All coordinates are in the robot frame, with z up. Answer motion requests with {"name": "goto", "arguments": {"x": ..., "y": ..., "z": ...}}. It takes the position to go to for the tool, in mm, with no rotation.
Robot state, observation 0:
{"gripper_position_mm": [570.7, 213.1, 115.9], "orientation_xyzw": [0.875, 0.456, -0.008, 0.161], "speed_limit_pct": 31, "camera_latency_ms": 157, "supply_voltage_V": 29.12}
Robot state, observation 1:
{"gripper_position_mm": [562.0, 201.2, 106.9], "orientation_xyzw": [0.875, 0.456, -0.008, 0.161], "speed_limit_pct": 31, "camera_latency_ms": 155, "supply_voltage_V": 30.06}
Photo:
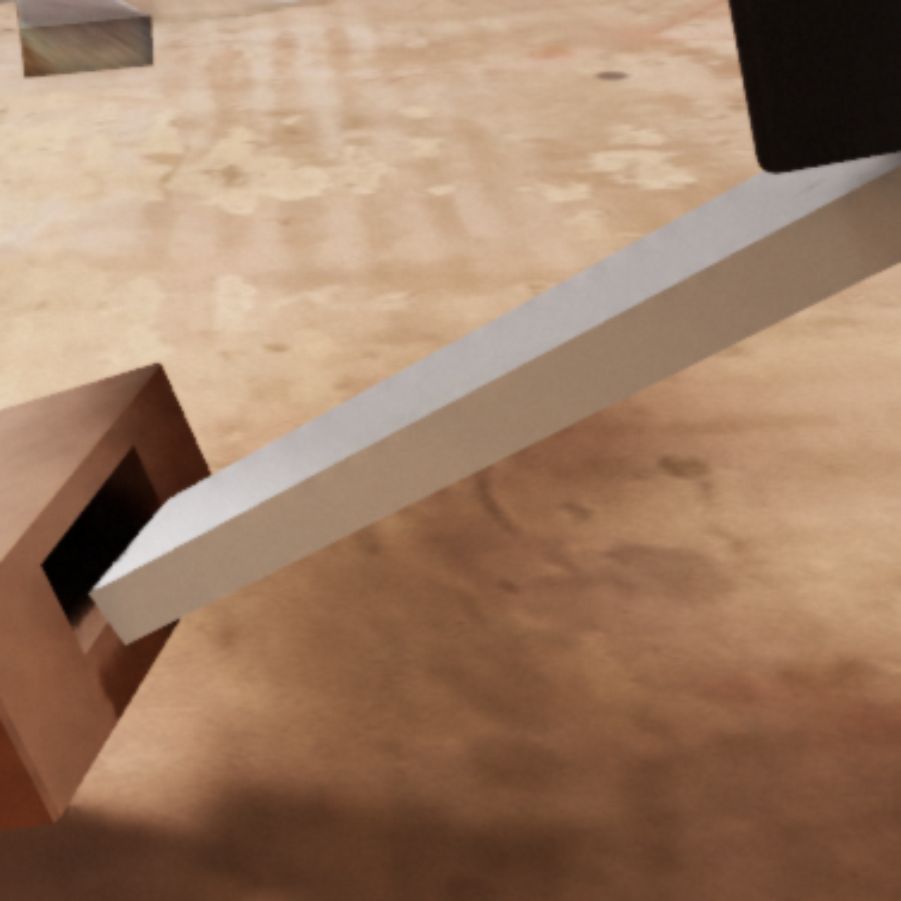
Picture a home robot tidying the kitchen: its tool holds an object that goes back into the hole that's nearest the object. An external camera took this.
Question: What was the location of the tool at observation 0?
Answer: [570.7, 213.1, 115.9]
